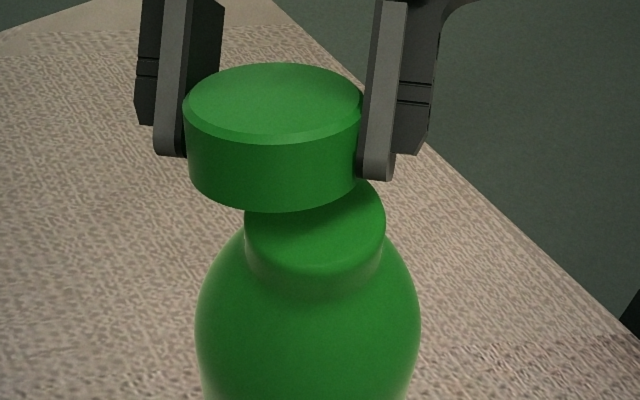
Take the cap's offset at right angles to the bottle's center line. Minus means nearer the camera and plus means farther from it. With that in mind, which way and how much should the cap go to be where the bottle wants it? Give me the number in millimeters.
-5.2 mm

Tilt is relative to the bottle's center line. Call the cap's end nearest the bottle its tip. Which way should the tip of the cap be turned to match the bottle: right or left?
Left

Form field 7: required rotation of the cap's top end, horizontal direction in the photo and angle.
Right, 2°

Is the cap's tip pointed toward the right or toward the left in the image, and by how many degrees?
Toward the right, 2°

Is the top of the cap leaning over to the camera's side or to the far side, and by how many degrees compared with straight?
To the far side, 18 degrees.

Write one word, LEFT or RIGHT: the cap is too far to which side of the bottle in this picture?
LEFT

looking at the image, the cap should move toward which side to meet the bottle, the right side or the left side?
the right side

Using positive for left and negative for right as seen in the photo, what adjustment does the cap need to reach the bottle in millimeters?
-9.5 mm
